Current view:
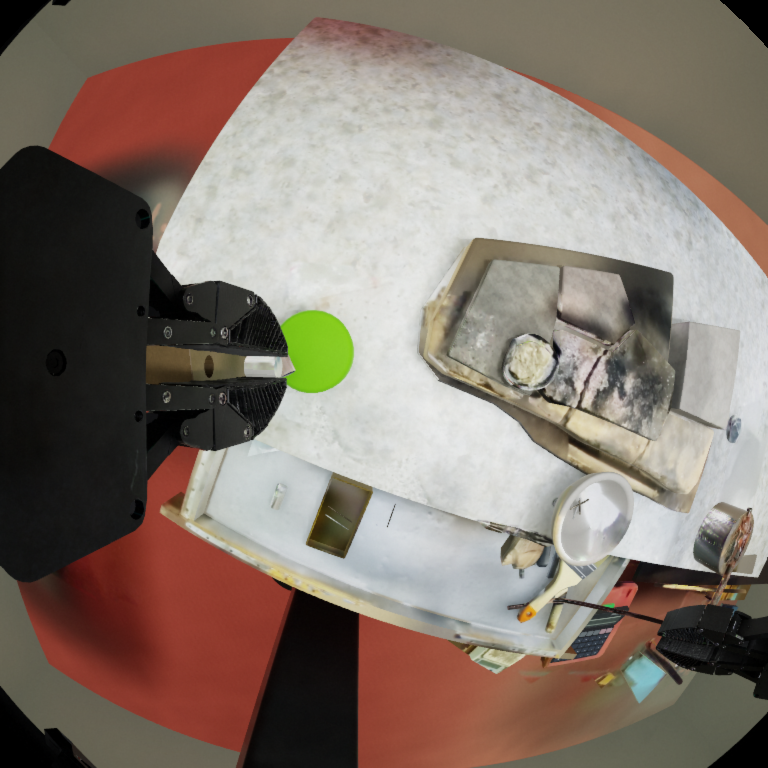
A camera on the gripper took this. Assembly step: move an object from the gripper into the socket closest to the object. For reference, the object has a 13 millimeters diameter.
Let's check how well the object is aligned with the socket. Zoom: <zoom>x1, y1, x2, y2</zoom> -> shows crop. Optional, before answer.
<zoom>190, 300, 310, 420</zoom>
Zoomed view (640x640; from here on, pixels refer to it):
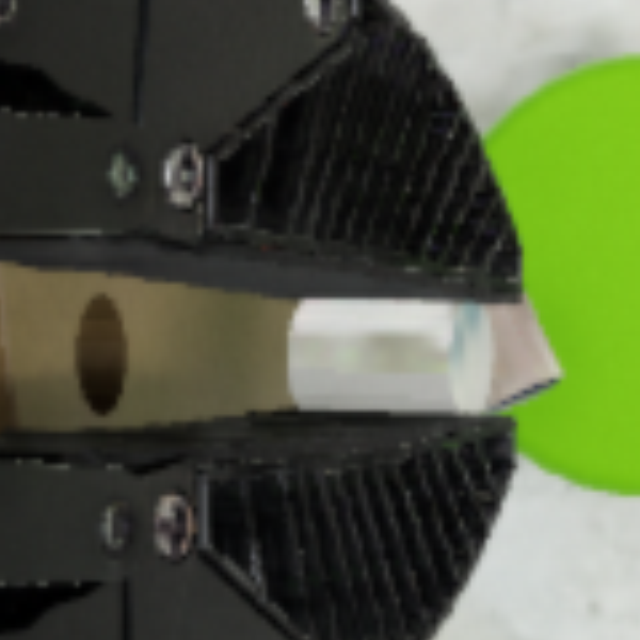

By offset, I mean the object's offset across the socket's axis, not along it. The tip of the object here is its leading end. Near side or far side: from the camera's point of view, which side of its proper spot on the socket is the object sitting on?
Near side

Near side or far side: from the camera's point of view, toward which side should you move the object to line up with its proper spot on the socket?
Far side

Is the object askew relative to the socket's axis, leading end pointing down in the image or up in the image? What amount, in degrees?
up, 1.7°

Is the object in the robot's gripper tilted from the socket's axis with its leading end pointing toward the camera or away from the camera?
away
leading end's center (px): (310, 355)
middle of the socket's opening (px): (102, 355)
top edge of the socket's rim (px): (101, 293)
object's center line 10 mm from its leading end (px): (394, 356)
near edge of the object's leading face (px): (283, 356)
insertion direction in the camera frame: [-1.00, 0.01, -0.05]
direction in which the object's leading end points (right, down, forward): [-1.00, -0.03, 0.07]
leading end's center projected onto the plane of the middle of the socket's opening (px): (92, 360)
